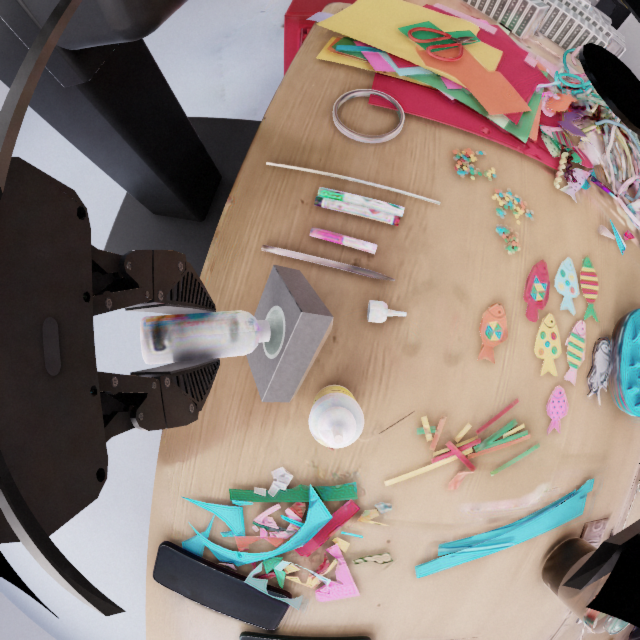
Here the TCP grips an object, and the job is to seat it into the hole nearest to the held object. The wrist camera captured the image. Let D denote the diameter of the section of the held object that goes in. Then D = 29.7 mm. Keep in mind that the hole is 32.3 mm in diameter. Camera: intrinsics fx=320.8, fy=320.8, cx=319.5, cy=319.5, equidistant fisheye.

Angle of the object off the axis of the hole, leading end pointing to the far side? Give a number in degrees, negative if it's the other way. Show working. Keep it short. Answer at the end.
If it were straight, the object would be seen about 67° from end-on
It's seen about 72° from end-on
Its rear end leans 72 - 67 = 5° to the far side, so its leading end points to the near side
=> -5
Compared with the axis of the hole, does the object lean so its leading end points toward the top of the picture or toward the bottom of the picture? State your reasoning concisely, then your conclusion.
Leading end at (266, 330)
50 mm back along its center line: (196, 336)
If it were straight, that would be at (197, 322)
The difference has a component of 14.6 px toward the bottom of the picture
At about 1.53 px/mm, that's 14.6 / 1.53 = 9.5 mm
Its rear end leans asin(9.5 / 50) = 11° that way, so its leading end points toward the top of the picture
=> Up
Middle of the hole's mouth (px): (273, 332)
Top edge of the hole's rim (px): (275, 309)
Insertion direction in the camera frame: [0.83, 0.12, 0.54]
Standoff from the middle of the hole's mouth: 5.7 mm
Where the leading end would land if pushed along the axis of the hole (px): (274, 331)
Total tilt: 12 degrees
